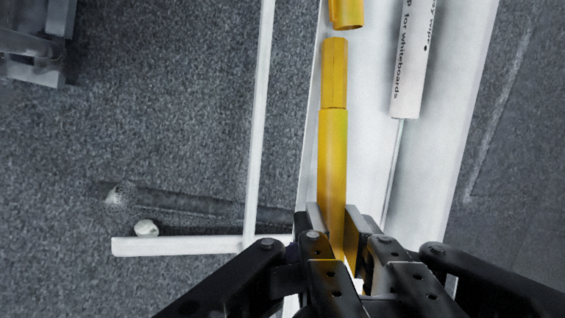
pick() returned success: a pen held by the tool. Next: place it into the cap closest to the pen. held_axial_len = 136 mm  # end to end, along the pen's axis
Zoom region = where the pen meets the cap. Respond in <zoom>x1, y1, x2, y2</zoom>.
<zoom>260, 0, 400, 140</zoom>
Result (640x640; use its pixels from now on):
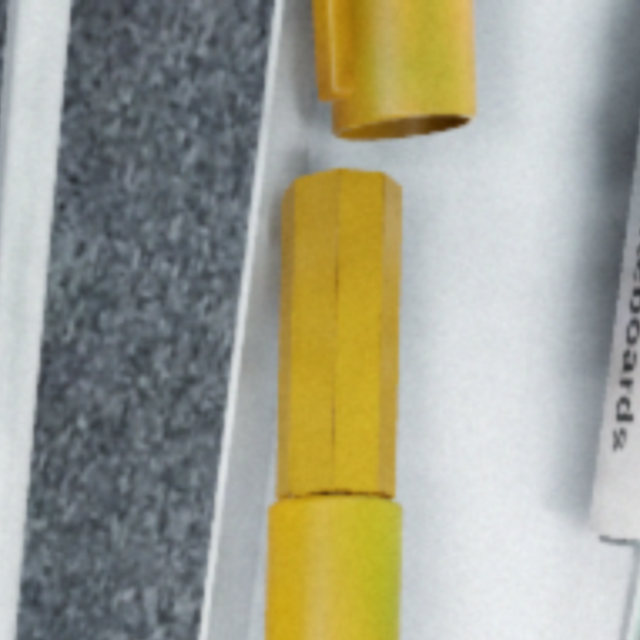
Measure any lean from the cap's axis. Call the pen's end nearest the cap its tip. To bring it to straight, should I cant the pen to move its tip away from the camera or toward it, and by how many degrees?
Tip toward the camera, 15°
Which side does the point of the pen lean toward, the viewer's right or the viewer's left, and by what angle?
The viewer's right, 3°
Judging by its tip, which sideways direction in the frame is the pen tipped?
Right
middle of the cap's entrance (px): (404, 128)
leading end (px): (342, 191)
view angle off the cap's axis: 82 degrees
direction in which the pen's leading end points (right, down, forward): [0.02, -1.00, -0.02]
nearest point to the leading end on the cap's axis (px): (405, 184)
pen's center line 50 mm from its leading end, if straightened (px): (356, 615)
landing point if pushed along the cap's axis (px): (340, 135)
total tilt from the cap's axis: 15 degrees
